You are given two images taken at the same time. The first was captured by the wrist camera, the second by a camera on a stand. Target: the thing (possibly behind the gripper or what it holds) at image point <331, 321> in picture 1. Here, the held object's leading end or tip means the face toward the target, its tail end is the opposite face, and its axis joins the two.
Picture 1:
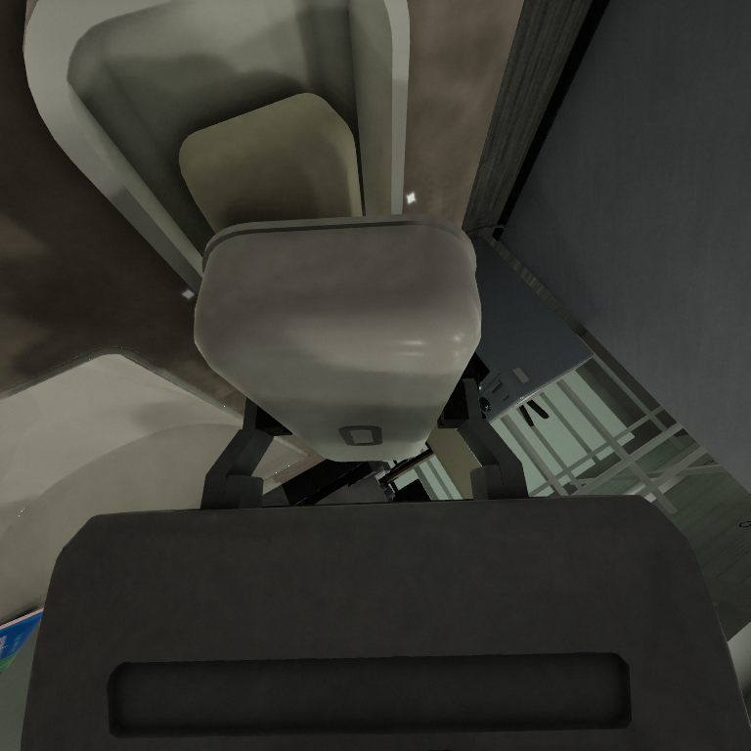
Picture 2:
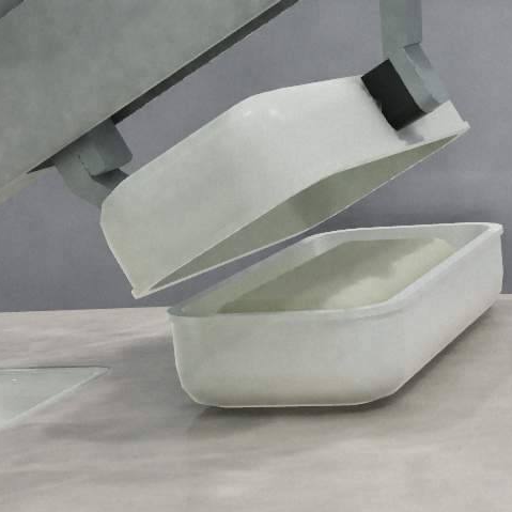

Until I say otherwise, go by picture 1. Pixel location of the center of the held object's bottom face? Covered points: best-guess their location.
[361, 375]
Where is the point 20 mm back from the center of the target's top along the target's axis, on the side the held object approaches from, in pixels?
[354, 359]
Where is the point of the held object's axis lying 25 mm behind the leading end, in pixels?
[362, 431]
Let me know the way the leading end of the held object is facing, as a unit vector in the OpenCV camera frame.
[-0.03, -0.91, 0.40]
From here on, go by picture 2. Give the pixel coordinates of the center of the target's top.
[338, 266]
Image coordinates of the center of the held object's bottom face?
[318, 204]
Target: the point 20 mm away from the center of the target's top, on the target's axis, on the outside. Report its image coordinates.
[332, 197]
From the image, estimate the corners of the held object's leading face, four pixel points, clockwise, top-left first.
[114, 308], [328, 171], [481, 123], [312, 229]
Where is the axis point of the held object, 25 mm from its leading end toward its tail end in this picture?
[273, 128]
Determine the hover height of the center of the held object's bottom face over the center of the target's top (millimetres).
20 mm
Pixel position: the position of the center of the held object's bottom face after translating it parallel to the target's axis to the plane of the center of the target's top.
[325, 276]
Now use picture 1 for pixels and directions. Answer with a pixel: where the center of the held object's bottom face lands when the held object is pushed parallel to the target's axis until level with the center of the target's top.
[341, 340]
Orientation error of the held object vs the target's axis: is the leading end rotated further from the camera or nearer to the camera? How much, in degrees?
further, 6°
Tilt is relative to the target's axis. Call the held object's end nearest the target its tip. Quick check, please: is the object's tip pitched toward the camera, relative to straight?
No
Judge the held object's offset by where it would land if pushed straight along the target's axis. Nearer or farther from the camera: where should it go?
nearer
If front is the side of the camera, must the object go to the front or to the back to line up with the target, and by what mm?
To the front, 17 mm.
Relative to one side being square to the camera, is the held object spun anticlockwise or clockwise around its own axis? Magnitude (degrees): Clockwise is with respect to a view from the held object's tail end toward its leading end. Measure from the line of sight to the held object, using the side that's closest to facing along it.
anticlockwise, 5°
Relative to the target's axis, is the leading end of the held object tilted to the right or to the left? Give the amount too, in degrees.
right, 27°
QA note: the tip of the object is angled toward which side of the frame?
Right
